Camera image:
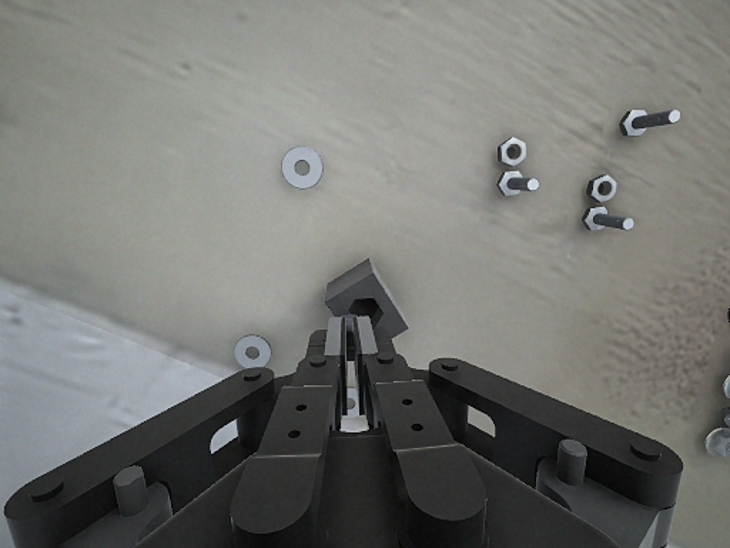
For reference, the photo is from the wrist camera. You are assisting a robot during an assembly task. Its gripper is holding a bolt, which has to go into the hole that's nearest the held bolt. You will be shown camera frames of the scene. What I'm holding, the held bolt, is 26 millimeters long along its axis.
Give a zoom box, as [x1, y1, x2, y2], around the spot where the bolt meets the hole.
[250, 230, 400, 380]
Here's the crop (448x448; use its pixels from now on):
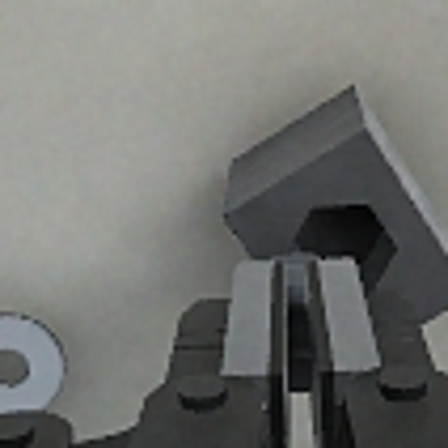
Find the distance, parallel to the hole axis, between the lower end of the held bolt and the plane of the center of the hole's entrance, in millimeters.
7.5 mm
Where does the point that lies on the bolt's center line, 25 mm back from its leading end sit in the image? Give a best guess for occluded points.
[299, 368]
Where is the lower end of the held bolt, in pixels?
[295, 291]
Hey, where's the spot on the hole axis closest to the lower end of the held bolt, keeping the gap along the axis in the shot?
[343, 270]
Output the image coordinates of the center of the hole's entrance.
[341, 252]
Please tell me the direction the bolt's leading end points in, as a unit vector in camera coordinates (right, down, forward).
[-0.06, -0.26, 0.96]
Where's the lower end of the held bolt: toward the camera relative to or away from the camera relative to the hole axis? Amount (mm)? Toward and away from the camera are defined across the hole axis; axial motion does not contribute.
away, 2.6 mm
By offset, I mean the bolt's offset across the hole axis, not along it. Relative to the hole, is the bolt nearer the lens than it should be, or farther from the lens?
Farther
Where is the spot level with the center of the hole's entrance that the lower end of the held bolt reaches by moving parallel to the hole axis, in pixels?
[295, 272]
